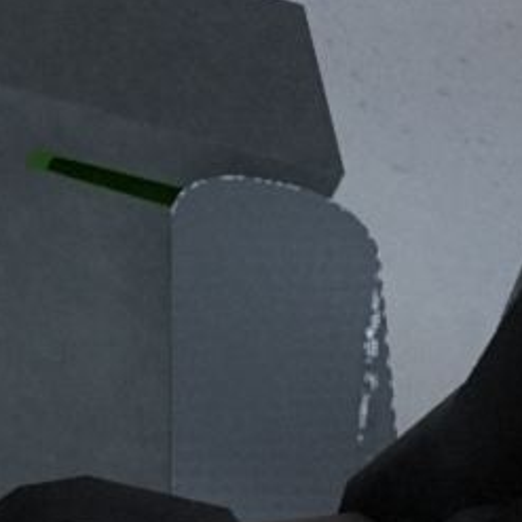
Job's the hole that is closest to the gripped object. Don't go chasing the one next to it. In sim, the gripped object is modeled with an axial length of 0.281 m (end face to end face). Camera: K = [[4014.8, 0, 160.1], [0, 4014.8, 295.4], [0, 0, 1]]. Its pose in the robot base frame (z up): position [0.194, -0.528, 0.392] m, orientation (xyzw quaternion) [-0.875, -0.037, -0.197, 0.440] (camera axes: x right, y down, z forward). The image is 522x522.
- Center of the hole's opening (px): (153,191)
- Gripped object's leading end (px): (272,183)
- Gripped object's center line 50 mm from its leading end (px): (286,438)
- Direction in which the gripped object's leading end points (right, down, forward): [-0.01, -0.64, 0.77]
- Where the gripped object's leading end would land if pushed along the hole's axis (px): (262,135)
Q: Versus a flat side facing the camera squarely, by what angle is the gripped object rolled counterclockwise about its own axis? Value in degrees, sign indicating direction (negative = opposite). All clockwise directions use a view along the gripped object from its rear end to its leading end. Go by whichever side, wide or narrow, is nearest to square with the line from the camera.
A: -18
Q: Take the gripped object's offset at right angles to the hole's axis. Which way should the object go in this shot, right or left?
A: It should go left.
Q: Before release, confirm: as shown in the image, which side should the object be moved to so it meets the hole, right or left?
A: Left
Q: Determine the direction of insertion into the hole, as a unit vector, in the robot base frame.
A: [0.00, 1.00, 0.00]
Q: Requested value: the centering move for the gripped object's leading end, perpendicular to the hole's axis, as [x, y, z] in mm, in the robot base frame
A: [-10.4, 0.0, -13.0]
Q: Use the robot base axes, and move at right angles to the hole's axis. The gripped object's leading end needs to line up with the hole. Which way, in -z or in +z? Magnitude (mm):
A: -z, 13.0 mm
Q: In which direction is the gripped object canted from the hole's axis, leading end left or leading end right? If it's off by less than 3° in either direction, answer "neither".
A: Right
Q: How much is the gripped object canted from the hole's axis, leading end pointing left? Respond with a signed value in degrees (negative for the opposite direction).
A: -6
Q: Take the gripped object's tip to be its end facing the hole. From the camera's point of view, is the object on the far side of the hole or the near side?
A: The near side
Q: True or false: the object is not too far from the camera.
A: True
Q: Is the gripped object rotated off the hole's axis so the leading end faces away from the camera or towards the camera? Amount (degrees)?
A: Towards, 1°
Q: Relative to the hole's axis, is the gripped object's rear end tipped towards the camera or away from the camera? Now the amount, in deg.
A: Away, 1°
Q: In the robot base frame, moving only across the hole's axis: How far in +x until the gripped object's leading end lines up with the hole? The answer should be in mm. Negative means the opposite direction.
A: -10.4
